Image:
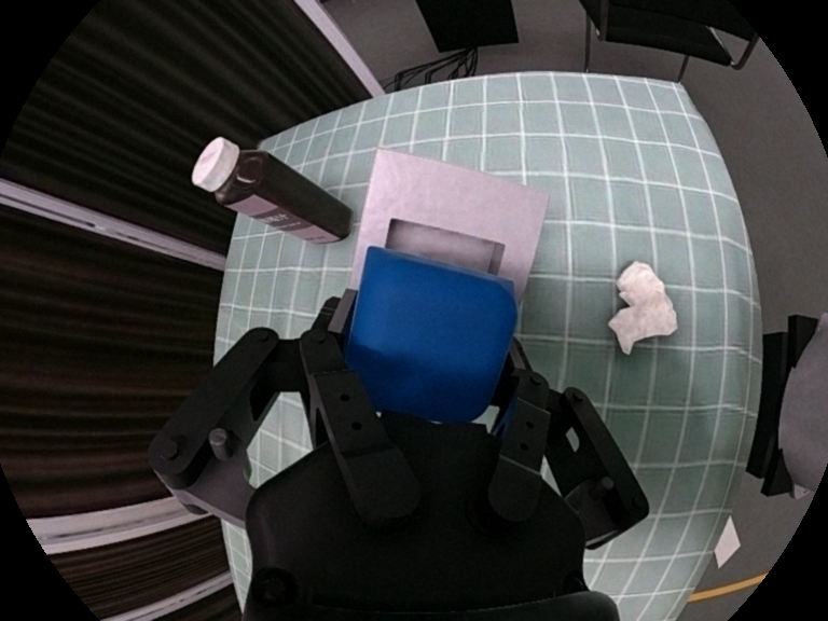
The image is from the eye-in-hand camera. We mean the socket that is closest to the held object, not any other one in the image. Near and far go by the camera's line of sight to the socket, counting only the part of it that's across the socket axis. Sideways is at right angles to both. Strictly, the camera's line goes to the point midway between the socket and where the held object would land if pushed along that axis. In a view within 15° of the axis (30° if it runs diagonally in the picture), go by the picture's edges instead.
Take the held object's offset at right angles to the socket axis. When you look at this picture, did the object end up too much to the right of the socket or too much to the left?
left
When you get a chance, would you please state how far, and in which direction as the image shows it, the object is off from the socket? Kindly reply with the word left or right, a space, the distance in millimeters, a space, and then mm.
left 15.4 mm
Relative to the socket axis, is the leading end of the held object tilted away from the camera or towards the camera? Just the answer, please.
Away
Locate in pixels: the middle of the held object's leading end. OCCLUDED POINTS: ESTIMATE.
(419, 317)
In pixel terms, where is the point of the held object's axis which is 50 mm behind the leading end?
(430, 348)
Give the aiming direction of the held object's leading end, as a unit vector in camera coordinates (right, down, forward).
[-0.07, -0.20, 0.98]
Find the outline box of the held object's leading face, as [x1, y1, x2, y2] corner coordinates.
[350, 245, 489, 381]
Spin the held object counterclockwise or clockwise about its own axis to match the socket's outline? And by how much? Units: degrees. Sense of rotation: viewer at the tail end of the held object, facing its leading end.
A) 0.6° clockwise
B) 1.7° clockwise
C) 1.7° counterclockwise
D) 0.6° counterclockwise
C
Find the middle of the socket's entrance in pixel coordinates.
(437, 288)
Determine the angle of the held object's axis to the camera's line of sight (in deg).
14.1°
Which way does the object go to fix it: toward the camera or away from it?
Toward the camera, 5.5 mm.
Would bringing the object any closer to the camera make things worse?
No
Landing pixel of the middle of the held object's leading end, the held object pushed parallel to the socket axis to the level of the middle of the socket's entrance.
(416, 306)
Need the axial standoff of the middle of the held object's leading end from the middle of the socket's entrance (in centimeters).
1.87 cm
